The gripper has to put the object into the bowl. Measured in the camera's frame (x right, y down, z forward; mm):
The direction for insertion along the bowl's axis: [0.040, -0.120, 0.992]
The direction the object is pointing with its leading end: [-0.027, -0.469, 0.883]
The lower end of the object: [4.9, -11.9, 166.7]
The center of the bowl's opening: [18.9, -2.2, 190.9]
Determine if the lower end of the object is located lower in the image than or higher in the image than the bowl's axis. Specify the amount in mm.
Higher, 12.5 mm
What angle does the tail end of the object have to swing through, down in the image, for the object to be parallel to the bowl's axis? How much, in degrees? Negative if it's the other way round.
-21
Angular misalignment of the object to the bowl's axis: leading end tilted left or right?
Left
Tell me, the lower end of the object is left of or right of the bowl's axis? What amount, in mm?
Left, 13.1 mm
